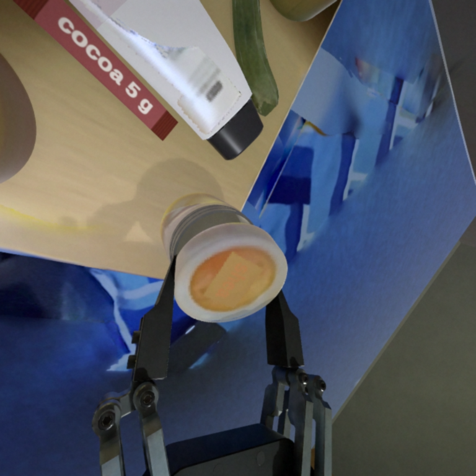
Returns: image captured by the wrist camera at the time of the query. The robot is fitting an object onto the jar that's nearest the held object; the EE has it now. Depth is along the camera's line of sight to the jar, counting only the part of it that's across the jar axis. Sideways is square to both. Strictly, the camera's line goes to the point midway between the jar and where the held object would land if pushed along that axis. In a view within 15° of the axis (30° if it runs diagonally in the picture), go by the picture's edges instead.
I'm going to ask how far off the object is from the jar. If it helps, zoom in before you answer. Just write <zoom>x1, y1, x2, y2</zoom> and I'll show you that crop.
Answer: <zoom>130, 170, 310, 350</zoom>
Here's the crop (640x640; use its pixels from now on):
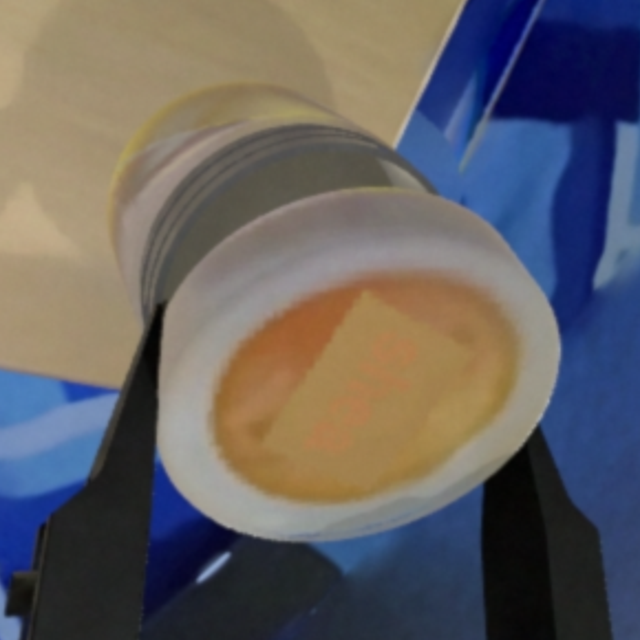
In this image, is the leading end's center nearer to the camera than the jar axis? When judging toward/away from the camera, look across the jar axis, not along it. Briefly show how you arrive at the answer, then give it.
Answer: Leading end at [350, 350], jar at [320, 300]
Gap along the axis ≈ 9.5 mm
Pushed straight on, it lands at [331, 326]
Its miss has a component of 27.6 px further from the camera
Scale that way ≈ 4.24 px/mm
Offset = 27.6 / 4.24 = 6.5 mm
So: No
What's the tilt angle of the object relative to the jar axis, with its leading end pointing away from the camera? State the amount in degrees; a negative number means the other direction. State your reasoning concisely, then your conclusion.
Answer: Leading end at [350, 350]
10 mm back along its center line: [364, 388]
If it were straight, that would be at [373, 379]
The difference has a component of 2.4 px further from the camera
At about 4.35 px/mm, that's 2.4 / 4.35 = 0.6 mm
Its back end leans asin(0.6 / 10) = 3° that way, so its leading end points nearer to the camera
So: -3
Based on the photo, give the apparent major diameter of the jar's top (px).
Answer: 329 px
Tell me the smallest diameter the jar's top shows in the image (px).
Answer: 271 px
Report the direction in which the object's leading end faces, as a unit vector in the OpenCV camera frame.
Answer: [-0.27, -0.54, 0.80]
